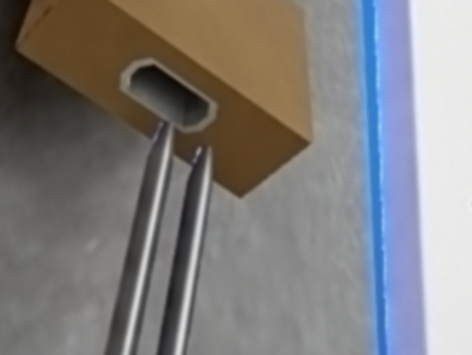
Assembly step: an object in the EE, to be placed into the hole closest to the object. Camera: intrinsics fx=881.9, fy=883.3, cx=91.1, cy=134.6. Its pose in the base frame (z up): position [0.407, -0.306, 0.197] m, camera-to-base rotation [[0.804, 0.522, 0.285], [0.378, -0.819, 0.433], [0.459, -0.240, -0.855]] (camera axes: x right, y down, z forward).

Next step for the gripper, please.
Swing the object's back end 4° right and 9° to the near side, pivoting on its leading end. Move the object 4 mm left and 2 mm to the far side. Then guide it straight in.

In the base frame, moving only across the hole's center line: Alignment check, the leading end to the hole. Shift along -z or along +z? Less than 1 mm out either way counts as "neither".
-z

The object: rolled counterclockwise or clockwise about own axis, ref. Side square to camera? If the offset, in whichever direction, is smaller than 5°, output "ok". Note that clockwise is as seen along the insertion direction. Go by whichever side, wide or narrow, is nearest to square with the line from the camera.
clockwise

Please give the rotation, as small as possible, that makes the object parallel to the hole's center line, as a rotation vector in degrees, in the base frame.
[-10, -1, -2]

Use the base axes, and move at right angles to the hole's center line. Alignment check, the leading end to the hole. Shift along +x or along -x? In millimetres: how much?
2 mm -x

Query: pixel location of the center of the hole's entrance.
(168, 96)

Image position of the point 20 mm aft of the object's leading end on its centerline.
(168, 235)

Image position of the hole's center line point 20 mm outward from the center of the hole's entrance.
(159, 172)

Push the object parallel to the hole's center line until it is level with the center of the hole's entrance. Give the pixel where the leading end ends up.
(191, 89)
